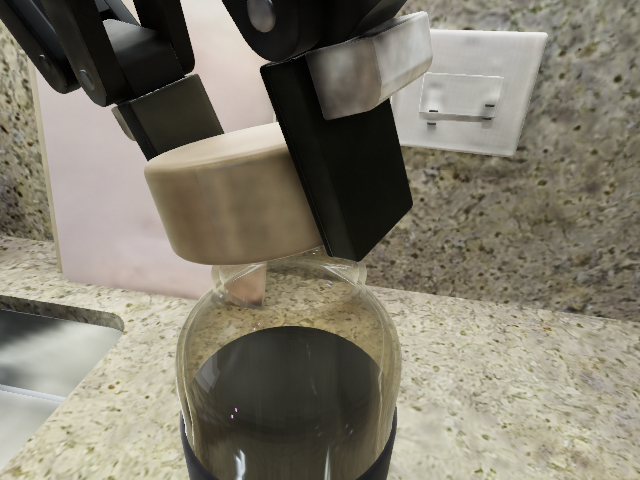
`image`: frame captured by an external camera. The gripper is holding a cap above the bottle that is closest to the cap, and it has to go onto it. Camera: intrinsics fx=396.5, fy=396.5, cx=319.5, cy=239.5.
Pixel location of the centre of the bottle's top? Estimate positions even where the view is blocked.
[290, 265]
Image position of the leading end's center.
[276, 221]
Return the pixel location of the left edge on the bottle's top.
[211, 267]
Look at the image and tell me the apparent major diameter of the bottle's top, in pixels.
157 px
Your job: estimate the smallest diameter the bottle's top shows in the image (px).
85 px
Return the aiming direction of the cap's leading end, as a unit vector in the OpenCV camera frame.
[0.19, 0.91, 0.38]
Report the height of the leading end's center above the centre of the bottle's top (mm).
14 mm
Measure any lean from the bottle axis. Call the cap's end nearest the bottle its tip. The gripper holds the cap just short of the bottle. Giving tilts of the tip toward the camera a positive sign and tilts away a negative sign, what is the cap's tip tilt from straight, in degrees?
+7°
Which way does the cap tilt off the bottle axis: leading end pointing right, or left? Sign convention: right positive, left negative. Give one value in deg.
+12
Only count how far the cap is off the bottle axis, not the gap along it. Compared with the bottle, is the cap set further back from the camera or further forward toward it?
Further forward
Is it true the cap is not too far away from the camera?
Yes
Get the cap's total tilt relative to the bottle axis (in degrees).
14 degrees
